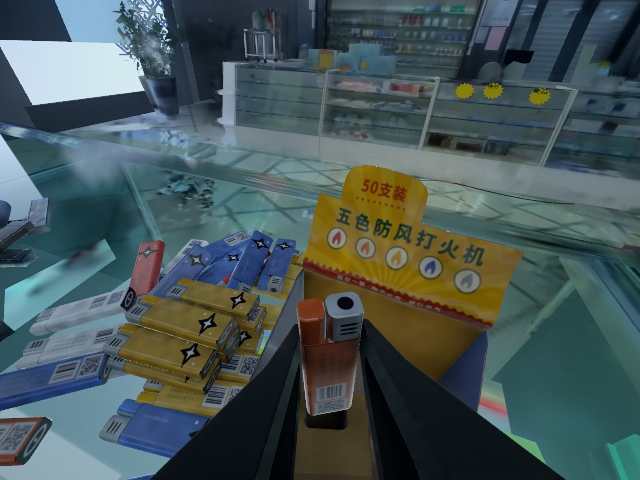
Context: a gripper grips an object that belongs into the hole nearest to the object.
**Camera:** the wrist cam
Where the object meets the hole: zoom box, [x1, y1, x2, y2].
[250, 290, 440, 480]
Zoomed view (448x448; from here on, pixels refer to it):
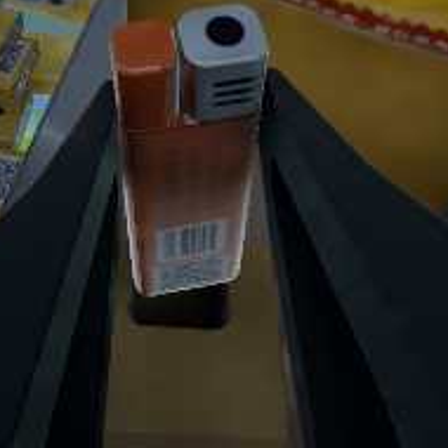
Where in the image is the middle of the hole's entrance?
[179, 297]
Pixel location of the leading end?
[185, 261]
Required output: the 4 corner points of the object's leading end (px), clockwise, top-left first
[130, 243], [230, 225], [243, 279], [136, 299]
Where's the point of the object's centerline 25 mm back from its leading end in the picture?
[185, 210]
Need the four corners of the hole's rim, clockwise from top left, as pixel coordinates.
[131, 266], [228, 272], [230, 330], [126, 324]
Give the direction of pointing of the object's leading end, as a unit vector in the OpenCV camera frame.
[0.02, 0.80, 0.60]
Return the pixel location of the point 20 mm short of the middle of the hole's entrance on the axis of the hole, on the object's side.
[184, 265]
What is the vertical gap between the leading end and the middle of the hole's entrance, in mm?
21.4
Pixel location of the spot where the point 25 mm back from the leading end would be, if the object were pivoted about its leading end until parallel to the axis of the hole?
[193, 211]
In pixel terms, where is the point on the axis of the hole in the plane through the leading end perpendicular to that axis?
[184, 262]
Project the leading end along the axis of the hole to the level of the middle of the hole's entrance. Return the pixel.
[179, 296]
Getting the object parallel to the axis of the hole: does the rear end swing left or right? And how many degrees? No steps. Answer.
4 deg right
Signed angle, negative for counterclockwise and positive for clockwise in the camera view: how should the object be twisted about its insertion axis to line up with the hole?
11°
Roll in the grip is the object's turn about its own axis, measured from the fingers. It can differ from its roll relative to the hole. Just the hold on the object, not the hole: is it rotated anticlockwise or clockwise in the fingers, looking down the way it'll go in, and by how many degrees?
Anticlockwise, 9°
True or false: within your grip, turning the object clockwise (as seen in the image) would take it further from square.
False
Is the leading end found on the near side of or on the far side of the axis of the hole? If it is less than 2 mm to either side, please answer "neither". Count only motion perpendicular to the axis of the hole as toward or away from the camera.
neither
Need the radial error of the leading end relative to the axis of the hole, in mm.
0.3
